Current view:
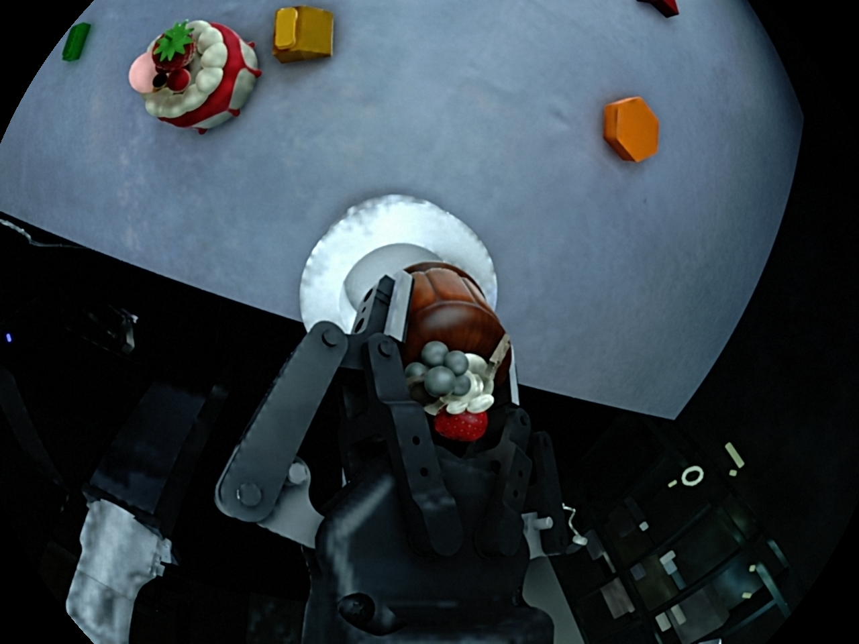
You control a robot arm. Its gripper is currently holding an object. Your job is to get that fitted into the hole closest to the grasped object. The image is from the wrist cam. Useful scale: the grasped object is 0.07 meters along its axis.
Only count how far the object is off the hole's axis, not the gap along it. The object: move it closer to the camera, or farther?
Closer

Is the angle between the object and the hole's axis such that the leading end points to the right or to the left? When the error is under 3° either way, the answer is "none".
Left

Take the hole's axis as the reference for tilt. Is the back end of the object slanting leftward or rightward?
It slants rightward.

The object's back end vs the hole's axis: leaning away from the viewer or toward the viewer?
Toward

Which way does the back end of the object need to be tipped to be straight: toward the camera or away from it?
The back end needs to be tipped away from the camera.

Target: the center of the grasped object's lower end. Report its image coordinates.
[429, 320]

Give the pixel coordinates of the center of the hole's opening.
[400, 305]

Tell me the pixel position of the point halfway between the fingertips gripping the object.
[447, 323]

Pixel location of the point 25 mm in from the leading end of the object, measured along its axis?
[441, 343]

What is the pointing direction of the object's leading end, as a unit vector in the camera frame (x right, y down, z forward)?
[-0.22, -0.41, 0.89]

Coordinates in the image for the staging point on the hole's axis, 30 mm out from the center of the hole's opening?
[406, 332]

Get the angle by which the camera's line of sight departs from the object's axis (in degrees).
28

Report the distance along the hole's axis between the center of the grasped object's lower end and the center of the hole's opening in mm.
8 mm

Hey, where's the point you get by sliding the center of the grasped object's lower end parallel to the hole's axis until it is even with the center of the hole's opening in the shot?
[427, 314]

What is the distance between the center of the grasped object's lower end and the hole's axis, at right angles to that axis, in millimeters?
15

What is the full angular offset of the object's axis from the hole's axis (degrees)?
4
